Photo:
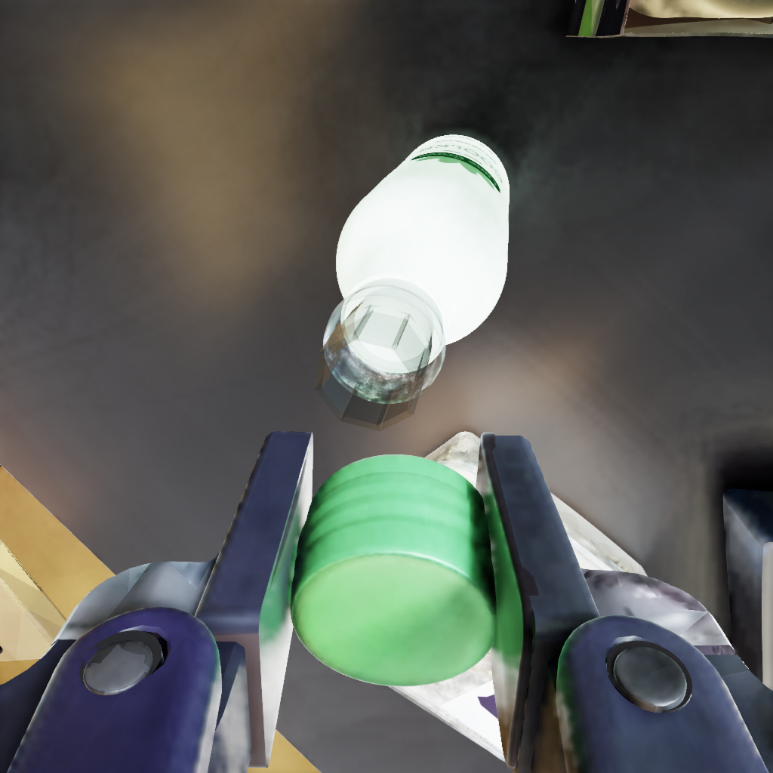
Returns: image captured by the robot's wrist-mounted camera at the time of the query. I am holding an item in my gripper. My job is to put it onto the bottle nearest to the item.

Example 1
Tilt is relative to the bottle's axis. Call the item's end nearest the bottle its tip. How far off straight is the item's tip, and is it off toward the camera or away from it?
2°, away from the camera
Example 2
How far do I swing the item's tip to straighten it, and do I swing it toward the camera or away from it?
2°, toward the camera
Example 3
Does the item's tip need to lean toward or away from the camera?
It needs to lean toward the camera.
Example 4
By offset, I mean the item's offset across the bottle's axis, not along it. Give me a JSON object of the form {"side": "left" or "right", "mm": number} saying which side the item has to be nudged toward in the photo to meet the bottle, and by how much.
{"side": "left", "mm": 12.3}
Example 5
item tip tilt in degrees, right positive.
-7
